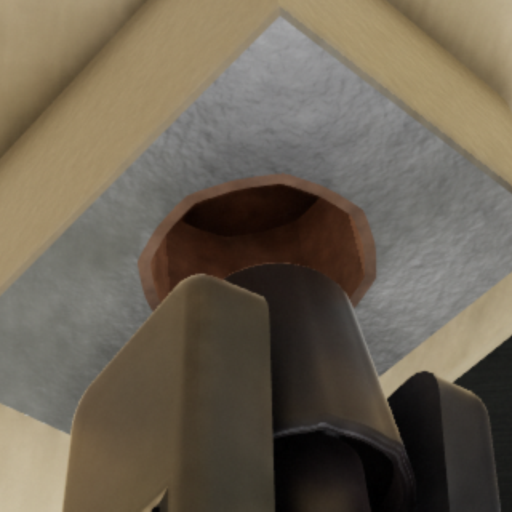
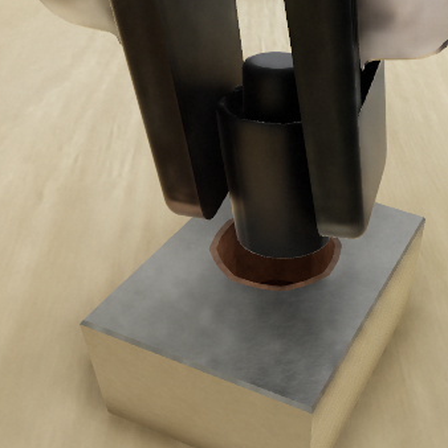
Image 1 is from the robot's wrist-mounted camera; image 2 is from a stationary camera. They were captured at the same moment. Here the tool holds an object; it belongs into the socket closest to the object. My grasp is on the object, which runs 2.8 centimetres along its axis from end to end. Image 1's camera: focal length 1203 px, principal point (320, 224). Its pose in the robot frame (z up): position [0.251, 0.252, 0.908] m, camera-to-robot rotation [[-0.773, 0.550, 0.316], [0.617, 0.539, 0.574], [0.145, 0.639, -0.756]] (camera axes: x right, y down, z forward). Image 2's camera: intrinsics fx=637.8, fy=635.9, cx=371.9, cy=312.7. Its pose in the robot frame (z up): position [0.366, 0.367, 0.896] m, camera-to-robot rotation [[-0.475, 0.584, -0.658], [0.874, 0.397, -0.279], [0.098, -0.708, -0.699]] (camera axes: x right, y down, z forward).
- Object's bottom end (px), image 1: (271, 329)
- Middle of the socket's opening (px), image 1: (259, 269)
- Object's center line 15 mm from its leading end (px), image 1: (291, 441)
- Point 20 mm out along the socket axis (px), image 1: (286, 431)
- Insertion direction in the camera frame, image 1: [-0.15, -0.64, 0.76]
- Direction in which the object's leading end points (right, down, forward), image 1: [-0.14, -0.55, 0.83]
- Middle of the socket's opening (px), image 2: (276, 246)
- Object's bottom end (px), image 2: (284, 233)
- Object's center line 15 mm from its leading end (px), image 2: (281, 149)
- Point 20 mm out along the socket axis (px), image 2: (275, 145)
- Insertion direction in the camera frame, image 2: [-0.10, 0.71, 0.70]
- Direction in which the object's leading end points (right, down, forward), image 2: [-0.05, 0.78, 0.62]
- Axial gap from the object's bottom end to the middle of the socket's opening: 5.1 mm
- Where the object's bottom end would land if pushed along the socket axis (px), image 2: (284, 256)
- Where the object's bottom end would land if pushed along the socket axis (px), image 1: (265, 292)

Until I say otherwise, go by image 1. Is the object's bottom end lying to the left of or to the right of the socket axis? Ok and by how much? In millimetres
0.2 mm right

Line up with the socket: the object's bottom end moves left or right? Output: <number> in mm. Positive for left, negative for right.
0.2

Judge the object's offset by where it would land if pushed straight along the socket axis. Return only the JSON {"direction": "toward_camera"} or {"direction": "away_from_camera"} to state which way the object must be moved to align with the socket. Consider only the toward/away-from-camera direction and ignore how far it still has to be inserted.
{"direction": "toward_camera"}

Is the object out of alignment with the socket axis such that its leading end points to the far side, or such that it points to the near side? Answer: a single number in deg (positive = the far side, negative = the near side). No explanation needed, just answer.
7

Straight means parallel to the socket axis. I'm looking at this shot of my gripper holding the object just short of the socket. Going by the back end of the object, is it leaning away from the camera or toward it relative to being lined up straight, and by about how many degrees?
Toward the camera, 7°
